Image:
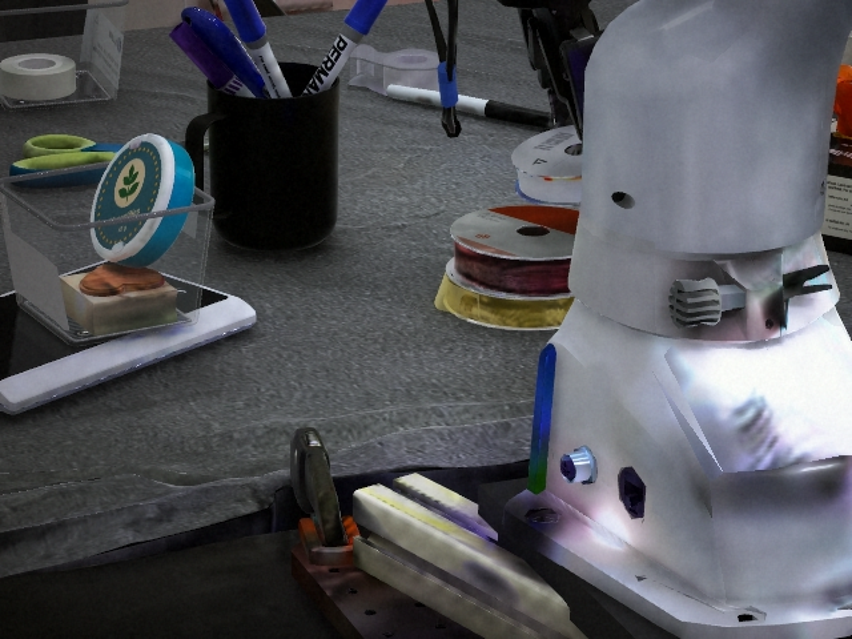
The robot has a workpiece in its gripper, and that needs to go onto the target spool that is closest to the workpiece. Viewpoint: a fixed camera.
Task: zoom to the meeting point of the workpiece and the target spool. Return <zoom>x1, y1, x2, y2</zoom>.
<zoom>290, 0, 740, 450</zoom>
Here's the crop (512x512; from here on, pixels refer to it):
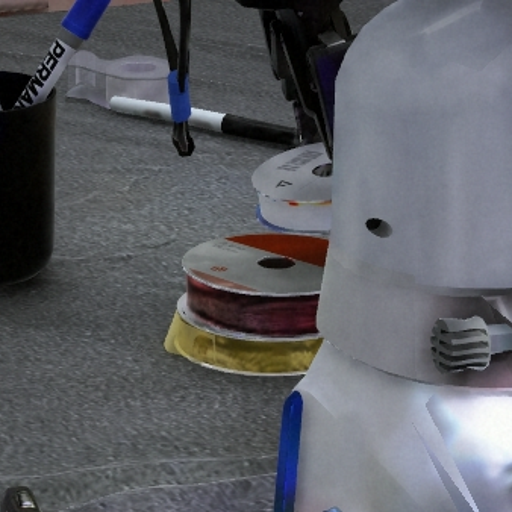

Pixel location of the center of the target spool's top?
(276, 262)

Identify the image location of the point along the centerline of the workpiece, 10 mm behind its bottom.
(332, 186)

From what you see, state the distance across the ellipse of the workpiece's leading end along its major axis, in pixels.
159

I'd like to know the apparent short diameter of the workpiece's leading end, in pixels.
59

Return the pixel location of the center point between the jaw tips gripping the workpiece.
(352, 208)

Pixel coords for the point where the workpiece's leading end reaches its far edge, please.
(334, 174)

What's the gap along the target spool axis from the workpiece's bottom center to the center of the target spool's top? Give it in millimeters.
34 mm

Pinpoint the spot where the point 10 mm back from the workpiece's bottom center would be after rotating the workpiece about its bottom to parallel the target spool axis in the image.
(335, 185)

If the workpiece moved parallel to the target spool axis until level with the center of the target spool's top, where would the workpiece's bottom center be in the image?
(333, 265)

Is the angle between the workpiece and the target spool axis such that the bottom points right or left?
right

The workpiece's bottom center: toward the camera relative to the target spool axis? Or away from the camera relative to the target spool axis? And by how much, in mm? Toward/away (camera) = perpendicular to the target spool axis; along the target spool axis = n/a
Hard to tell from this view: probably between 10 mm toward and 1 mm away. A closer look or another angle would help.

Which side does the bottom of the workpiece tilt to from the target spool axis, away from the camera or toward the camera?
away

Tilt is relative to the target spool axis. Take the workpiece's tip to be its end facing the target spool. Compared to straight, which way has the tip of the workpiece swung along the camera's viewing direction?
Away from the camera
